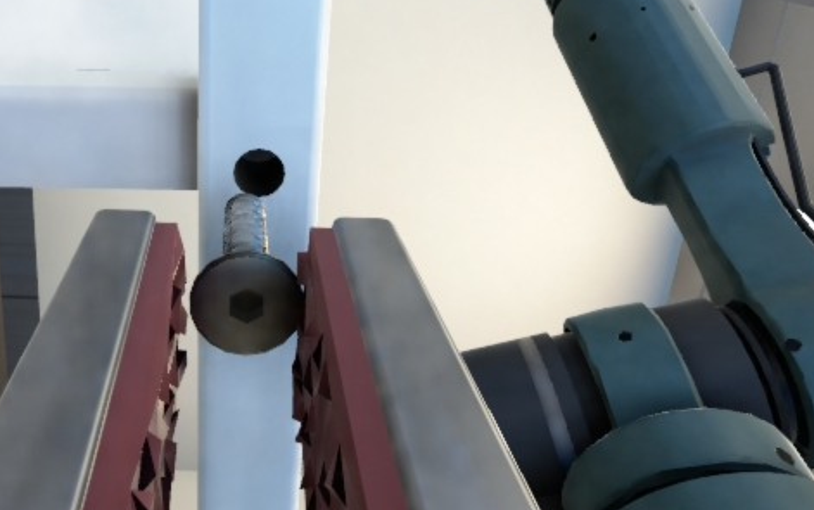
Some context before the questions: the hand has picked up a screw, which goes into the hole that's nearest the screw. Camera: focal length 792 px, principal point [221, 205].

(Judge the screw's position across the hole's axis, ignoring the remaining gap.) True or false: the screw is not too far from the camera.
False
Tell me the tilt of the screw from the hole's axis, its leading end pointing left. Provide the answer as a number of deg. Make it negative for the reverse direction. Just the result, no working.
+1
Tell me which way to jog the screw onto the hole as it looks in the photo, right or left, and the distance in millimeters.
Right, 2 millimeters
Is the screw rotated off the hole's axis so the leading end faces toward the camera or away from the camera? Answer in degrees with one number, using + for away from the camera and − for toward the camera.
+4
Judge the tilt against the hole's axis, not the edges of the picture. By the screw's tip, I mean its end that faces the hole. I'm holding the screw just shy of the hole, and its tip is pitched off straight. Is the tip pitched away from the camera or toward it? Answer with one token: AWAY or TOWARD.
AWAY
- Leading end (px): [244, 210]
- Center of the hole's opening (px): [259, 173]
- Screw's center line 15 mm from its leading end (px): [245, 258]
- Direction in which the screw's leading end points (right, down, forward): [0.02, -0.33, 0.94]
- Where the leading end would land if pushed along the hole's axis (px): [244, 194]
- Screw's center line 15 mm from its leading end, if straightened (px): [243, 268]
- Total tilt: 4 deg
